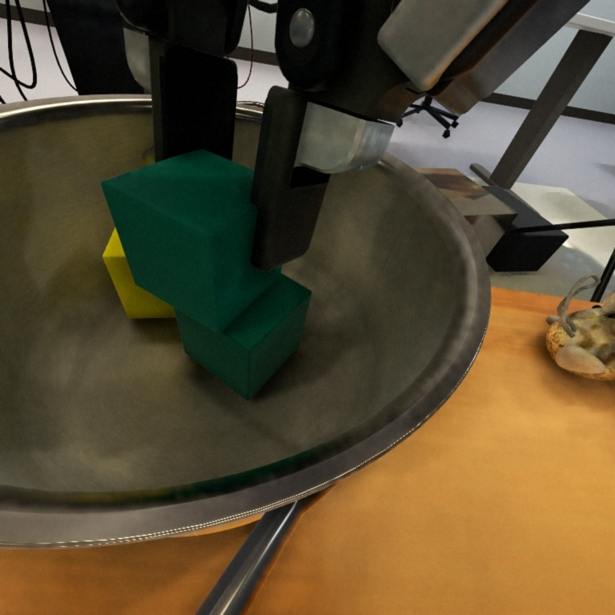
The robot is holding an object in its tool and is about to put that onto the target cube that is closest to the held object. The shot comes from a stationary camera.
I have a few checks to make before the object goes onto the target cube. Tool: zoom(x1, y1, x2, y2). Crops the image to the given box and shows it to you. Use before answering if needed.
zoom(30, 150, 390, 510)
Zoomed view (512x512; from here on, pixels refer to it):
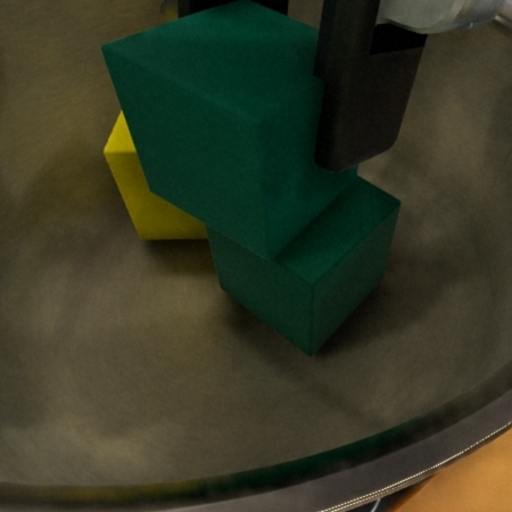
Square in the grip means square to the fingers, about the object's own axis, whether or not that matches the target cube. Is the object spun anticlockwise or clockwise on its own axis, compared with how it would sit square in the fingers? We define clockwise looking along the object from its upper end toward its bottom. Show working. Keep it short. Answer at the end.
Across its bottom, its midline runs from (206, 155) to (318, 215)
Square in the fingers, that would run from (213, 151) to (312, 221)
So it's rolled about 7° anticlockwise
=> Anticlockwise
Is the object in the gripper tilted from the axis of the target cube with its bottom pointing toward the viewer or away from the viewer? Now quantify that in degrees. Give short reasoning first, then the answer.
If it were straight, the object would be seen about 47° from end-on
It's seen about 48° from end-on
Its upper end leans 48 - 47 = 1° away from the viewer, so its bottom points toward the viewer
=> Toward, 1 degree
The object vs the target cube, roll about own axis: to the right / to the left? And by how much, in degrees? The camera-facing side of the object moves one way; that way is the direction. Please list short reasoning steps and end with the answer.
Across its bottom, its midline runs from (206, 155) to (318, 215)
Matched to the target cube, that would run from (211, 152) to (314, 219)
So it's rolled about 5° to the right
=> Right, 5 degrees
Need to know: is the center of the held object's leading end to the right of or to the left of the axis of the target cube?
Left
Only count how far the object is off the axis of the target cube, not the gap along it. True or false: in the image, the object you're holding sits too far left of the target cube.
True
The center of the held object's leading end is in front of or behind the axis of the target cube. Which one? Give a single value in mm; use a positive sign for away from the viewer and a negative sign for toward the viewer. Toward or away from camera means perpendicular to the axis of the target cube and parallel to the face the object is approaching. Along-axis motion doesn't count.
+4.9
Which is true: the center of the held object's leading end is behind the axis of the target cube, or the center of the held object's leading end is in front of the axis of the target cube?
Behind
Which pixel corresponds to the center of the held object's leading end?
(260, 184)
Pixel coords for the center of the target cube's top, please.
(306, 202)
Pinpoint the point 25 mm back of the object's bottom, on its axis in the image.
(250, 72)
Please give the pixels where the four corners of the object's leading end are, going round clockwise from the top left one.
(148, 192), (253, 125), (358, 177), (269, 263)
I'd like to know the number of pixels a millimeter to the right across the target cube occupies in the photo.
4.9
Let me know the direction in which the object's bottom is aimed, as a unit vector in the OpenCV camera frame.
[-0.16, 0.68, 0.72]
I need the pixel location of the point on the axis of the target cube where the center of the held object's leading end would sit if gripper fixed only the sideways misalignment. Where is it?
(306, 200)
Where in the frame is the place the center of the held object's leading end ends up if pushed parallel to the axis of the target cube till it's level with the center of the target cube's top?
(260, 186)
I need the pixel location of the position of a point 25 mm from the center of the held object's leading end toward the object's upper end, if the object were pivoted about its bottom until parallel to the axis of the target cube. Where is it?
(249, 73)
